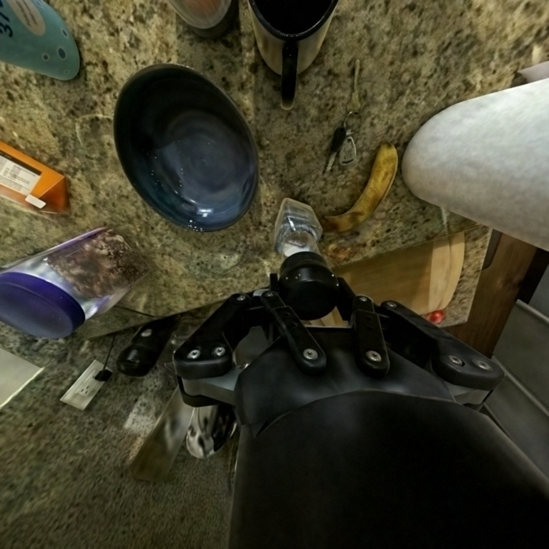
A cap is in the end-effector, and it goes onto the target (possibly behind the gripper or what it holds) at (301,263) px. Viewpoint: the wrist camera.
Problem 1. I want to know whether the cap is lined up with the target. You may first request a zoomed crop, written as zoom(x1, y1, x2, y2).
zoom(250, 210, 370, 330)
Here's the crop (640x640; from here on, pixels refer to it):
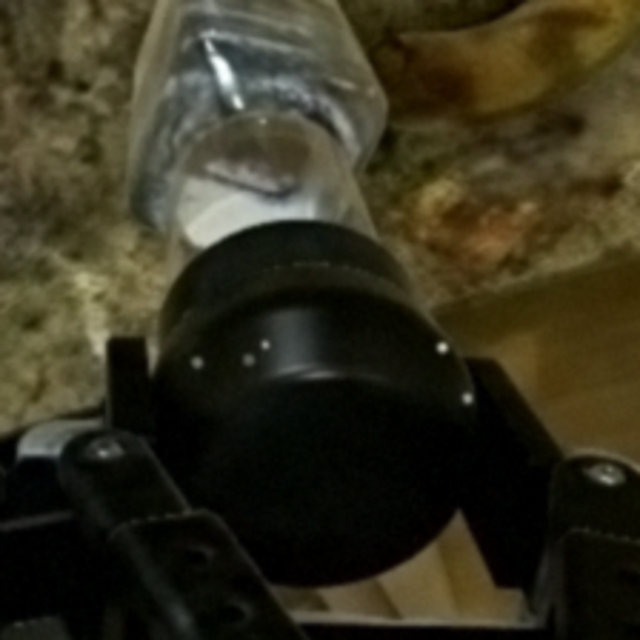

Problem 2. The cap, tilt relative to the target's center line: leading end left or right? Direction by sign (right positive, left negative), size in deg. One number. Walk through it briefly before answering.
Leading end at (287, 333)
30 mm back along its center line: (308, 441)
If it were straight, that would be at (306, 439)
The difference has a component of 1.3 px right
At about 6.39 px/mm, that's 1.3 / 6.39 = 0.2 mm
Its back end leans asin(0.2 / 30) = 0° that way
Final answer: 0

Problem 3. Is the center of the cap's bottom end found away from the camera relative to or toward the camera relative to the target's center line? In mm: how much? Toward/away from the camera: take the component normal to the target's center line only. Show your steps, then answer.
Leading end at (287, 333), target at (275, 285)
Gap along the axis ≈ 22.3 mm
Pushed straight on, it lands at (275, 272)
Its miss has a component of 12.6 px toward the camera
Scale that way ≈ 4.21 px/mm
Offset = 12.6 / 4.21 = 3.0 mm
Final answer: 3.0 mm toward
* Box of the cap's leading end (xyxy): [157, 218, 418, 433]
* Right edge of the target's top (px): (381, 265)
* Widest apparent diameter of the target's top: 209 px
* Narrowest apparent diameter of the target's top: 175 px
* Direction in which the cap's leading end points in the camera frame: [0.02, -0.58, 0.82]
